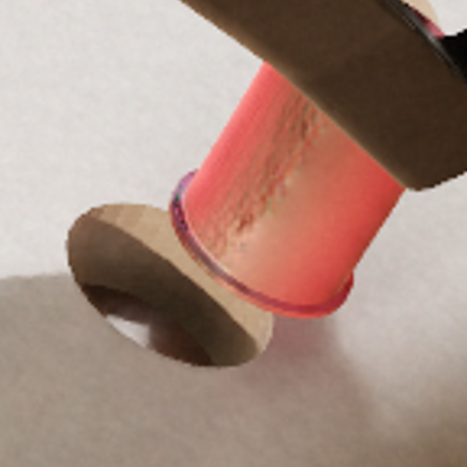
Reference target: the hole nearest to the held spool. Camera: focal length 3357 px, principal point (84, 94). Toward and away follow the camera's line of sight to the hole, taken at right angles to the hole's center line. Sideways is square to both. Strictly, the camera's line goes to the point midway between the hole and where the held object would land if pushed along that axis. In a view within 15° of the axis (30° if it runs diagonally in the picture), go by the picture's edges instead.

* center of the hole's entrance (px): (171, 283)
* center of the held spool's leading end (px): (258, 248)
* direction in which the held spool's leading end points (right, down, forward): [-0.41, 0.73, 0.55]
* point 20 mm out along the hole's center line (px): (270, 112)
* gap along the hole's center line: 0.004 m
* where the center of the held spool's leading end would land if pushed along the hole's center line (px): (239, 279)
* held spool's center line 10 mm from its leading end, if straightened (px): (308, 164)
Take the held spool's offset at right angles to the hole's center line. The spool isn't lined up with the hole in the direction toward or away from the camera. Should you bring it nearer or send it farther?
Nearer
